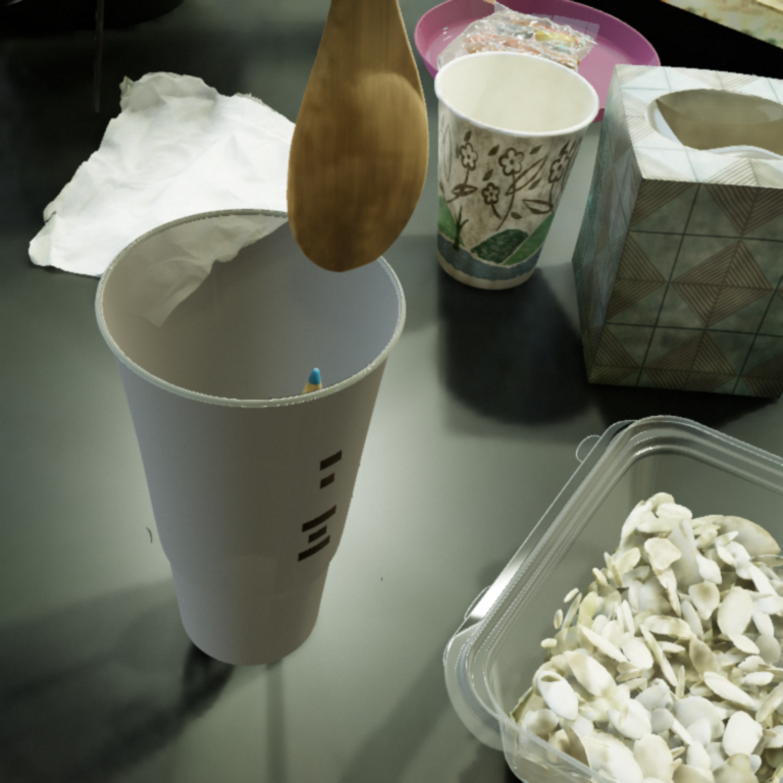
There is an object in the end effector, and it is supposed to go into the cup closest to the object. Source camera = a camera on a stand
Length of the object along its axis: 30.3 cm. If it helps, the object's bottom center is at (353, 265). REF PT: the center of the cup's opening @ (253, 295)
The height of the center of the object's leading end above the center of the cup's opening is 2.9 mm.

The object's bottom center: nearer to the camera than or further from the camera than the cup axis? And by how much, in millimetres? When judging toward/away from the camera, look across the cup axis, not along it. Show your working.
Bottom at (353, 265), cup at (253, 295)
Gap along the axis ≈ 2.9 mm
Pushed straight in, it lands at (352, 272)
Its miss has a component of 28.8 px further from the camera
Scale that way ≈ 1.91 px/mm
Offset = 28.8 / 1.91 = 15.1 mm
Answer: Further, 15.1 mm

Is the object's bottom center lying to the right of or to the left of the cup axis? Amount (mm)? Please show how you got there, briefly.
Bottom at (353, 265), cup at (253, 295)
Gap along the axis ≈ 2.9 mm
Pushed straight in, it lands at (352, 272)
Its miss has a component of 98.6 px to the right
Scale that way ≈ 3.07 px/mm
Offset = 98.6 / 3.07 = 32.1 mm
Answer: Right, 32.1 mm

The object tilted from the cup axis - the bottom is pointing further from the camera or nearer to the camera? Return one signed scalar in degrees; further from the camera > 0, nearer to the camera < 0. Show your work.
If it were straight, the object would be seen about 53° from end-on
It's seen about 51° from end-on
Its upper end leans 53 - 51 = 2° nearer to the camera, so its bottom points further from the camera
Answer: 2

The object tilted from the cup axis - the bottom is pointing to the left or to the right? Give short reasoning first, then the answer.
Bottom at (353, 265)
50 mm back along its center line: (353, 134)
If it were straight, that would be at (364, 132)
The difference has a component of 11.2 px to the left
At about 3.34 px/mm, that's 11.2 / 3.34 = 3.4 mm
Its upper end leans asin(3.4 / 50) = 4° that way, so its bottom points to the right
Answer: Right
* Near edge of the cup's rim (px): (242, 398)
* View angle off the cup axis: 51 deg
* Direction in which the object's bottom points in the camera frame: [-0.03, 0.70, 0.71]
